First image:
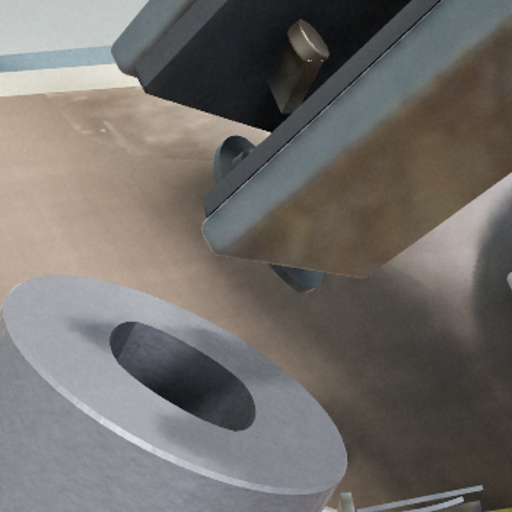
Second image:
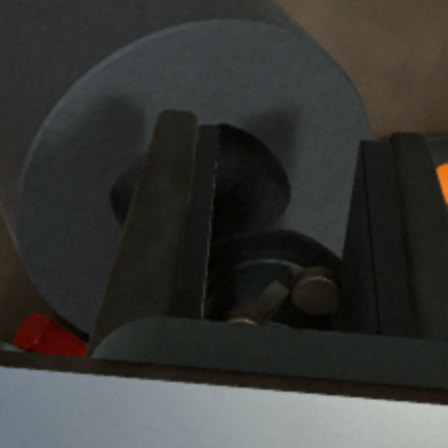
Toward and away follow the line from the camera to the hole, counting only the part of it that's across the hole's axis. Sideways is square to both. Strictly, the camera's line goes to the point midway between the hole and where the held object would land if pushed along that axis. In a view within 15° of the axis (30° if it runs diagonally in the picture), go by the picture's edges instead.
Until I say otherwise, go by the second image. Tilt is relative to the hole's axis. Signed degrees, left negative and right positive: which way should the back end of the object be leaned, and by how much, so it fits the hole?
+23°
